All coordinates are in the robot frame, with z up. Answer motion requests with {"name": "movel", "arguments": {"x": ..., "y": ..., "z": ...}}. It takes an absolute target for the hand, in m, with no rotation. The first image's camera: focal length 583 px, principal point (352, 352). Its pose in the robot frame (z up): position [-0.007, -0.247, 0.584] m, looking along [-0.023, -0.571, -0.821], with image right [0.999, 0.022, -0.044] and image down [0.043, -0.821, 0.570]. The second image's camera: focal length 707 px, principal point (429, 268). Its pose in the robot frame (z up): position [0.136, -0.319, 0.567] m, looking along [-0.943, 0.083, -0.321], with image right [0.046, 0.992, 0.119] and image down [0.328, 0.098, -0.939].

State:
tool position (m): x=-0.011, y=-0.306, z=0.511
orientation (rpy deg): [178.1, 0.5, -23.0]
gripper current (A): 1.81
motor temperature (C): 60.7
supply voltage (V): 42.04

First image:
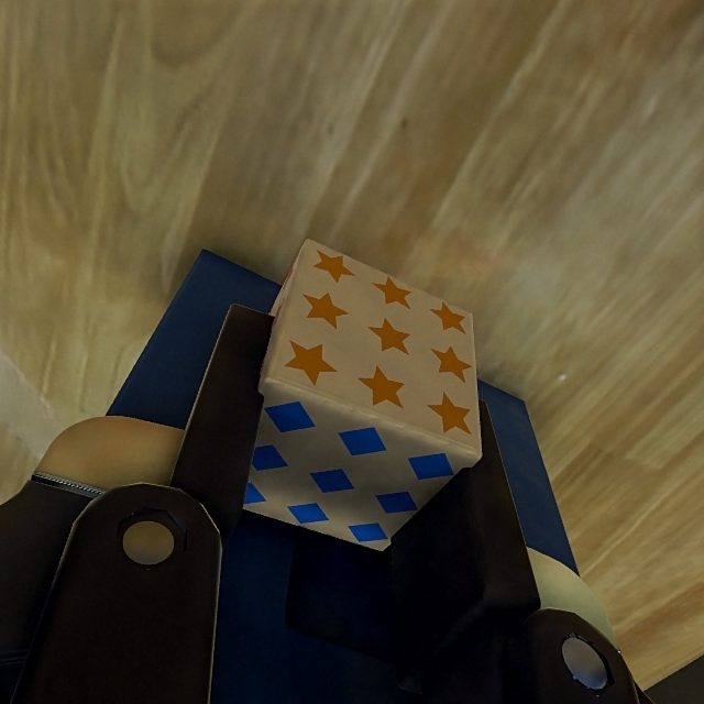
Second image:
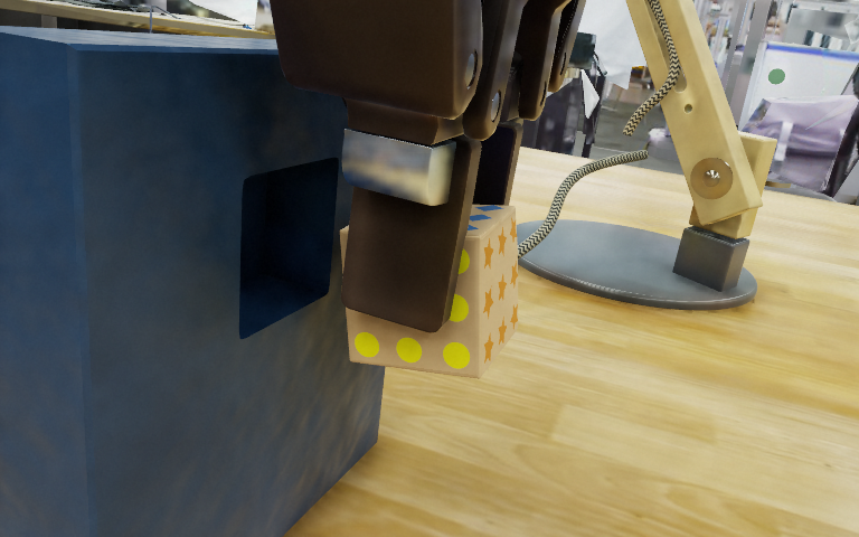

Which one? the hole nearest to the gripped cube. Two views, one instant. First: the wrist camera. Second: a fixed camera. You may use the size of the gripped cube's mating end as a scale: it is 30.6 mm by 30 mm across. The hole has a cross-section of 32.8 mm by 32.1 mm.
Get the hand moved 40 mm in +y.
{"name": "movel", "arguments": {"x": -0.011, "y": -0.266, "z": 0.511}}

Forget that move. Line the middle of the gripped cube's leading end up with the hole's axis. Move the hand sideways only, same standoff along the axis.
{"name": "movel", "arguments": {"x": 0.006, "y": -0.315, "z": 0.521}}
